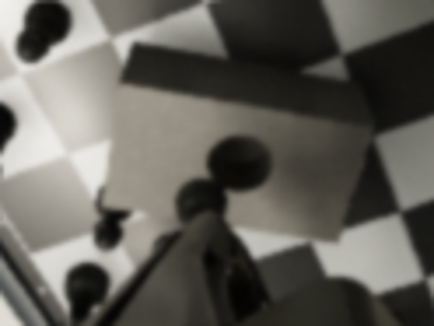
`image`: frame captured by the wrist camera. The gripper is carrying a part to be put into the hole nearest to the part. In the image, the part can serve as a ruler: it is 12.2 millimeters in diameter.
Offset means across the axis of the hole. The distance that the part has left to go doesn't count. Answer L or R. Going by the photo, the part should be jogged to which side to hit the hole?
R

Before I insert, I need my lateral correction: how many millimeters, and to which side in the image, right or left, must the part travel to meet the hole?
8.9 mm, right

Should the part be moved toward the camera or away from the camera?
toward the camera
